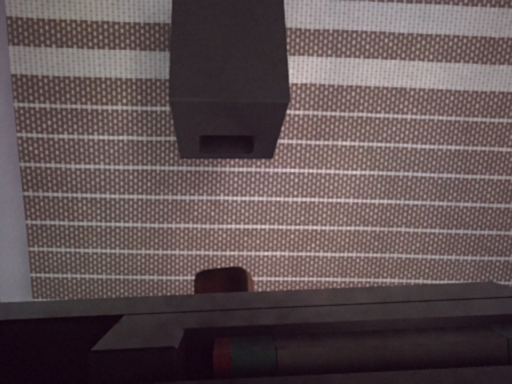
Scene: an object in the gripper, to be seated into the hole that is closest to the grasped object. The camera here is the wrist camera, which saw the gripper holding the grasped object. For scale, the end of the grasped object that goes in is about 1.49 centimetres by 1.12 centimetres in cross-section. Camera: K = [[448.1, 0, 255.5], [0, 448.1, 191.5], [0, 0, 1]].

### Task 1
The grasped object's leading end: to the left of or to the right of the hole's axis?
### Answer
left
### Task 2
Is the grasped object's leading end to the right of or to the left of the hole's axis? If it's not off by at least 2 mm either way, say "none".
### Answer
none
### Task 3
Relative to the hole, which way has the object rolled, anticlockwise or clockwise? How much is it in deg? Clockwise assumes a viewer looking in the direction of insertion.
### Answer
anticlockwise, 16 degrees
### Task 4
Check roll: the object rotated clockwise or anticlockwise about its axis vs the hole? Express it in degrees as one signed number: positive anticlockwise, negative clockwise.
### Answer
16
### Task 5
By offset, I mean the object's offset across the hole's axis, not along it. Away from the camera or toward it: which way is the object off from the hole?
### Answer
away
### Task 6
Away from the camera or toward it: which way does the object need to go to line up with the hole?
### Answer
toward
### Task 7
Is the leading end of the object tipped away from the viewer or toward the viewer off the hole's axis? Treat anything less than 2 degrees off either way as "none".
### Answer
none
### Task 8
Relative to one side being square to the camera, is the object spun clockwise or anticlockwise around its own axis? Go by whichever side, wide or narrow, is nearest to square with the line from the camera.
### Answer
anticlockwise
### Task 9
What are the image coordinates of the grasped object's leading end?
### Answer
(224, 269)
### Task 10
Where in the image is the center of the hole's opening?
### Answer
(226, 145)
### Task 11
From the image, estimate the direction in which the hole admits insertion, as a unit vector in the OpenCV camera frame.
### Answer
[-0.03, -0.94, 0.33]
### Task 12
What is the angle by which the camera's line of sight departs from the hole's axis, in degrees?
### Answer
65 degrees
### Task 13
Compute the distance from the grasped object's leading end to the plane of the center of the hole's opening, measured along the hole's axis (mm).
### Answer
34.2 mm
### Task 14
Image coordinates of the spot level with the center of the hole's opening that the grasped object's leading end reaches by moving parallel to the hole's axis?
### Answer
(223, 156)
